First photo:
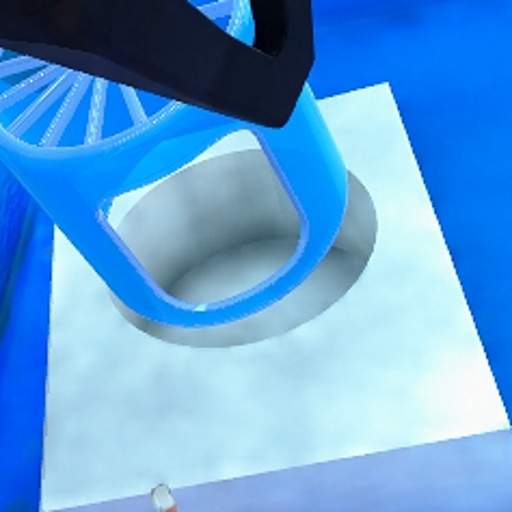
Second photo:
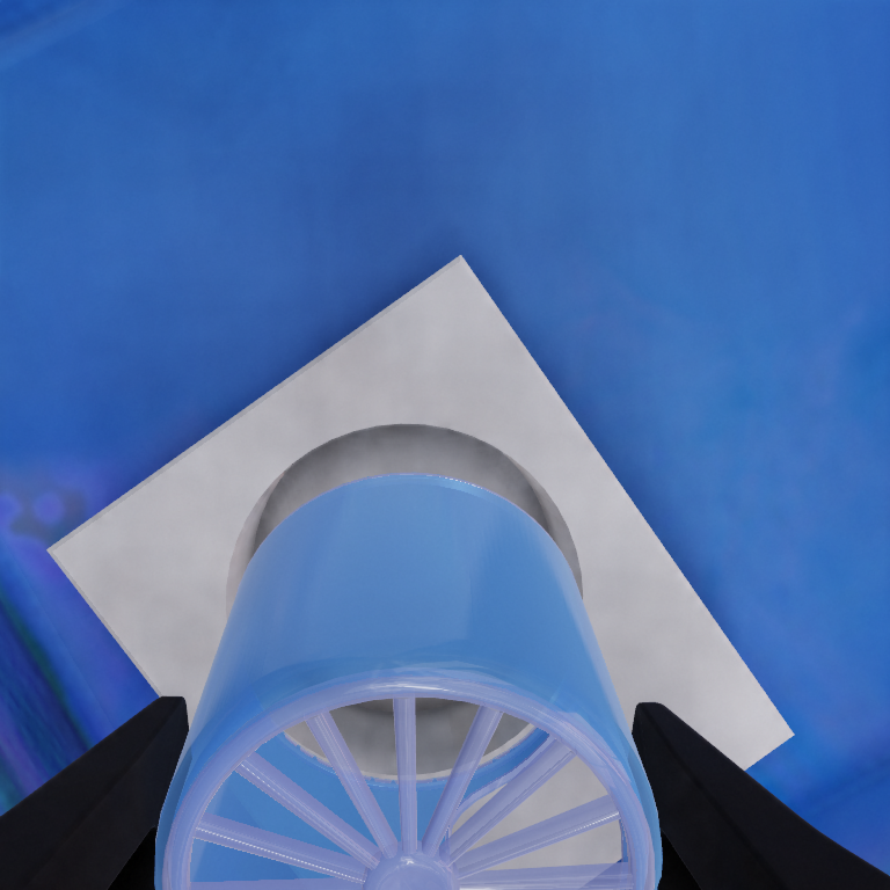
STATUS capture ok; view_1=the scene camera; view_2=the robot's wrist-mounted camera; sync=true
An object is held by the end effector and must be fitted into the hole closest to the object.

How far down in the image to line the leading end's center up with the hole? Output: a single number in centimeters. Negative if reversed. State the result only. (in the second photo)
-0.30

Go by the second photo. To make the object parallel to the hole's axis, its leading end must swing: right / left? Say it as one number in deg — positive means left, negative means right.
1

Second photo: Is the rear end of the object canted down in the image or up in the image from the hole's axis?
Down
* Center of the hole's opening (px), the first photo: (235, 239)
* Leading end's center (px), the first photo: (216, 210)
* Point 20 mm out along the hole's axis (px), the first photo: (213, 172)
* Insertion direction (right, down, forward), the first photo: [0.32, 0.67, 0.67]
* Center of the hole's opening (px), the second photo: (406, 601)
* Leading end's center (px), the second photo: (409, 638)
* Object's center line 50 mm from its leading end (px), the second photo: (411, 863)
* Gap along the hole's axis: 1.19 cm
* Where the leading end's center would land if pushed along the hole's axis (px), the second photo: (407, 619)
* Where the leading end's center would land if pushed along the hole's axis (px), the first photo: (229, 249)

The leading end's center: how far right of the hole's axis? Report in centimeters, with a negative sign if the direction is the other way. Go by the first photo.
-0.19
